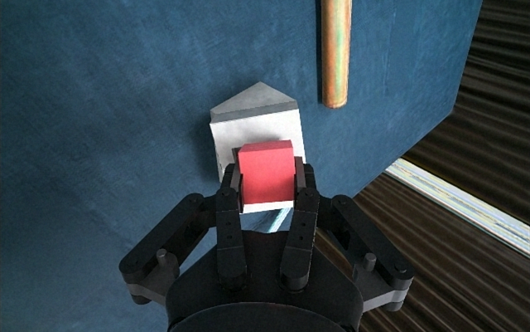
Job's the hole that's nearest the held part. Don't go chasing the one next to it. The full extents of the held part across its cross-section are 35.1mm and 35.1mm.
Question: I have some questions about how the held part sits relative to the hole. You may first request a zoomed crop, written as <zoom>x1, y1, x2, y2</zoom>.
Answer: <zoom>190, 60, 340, 210</zoom>
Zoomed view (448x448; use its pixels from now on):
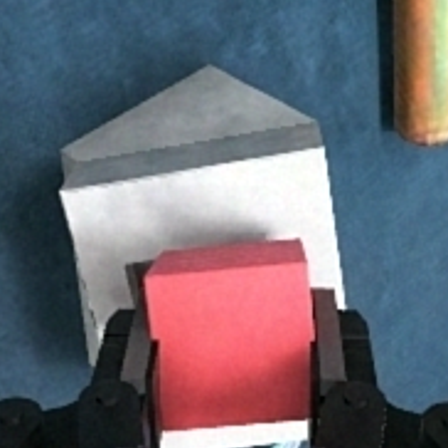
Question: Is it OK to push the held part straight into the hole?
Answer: No. Tilt the held part's tail end 12.8° away from the camera, pivoting on its leading end. Twist it 3.9° counterclockwise, as seen from its tail end. Move the held part 7.5 mm left and 7.2 mm away from the camera. Then guide it straight in.
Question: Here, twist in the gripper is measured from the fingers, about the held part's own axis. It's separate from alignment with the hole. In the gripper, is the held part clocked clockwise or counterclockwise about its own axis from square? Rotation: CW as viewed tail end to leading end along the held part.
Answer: counterclockwise
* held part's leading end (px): (237,313)
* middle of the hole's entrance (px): (208,318)
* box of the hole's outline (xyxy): [123, 242, 288, 389]
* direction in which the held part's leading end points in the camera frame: [0.04, -0.22, 0.97]
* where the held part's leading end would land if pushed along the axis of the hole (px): (238,296)
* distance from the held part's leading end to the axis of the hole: 10.4 mm
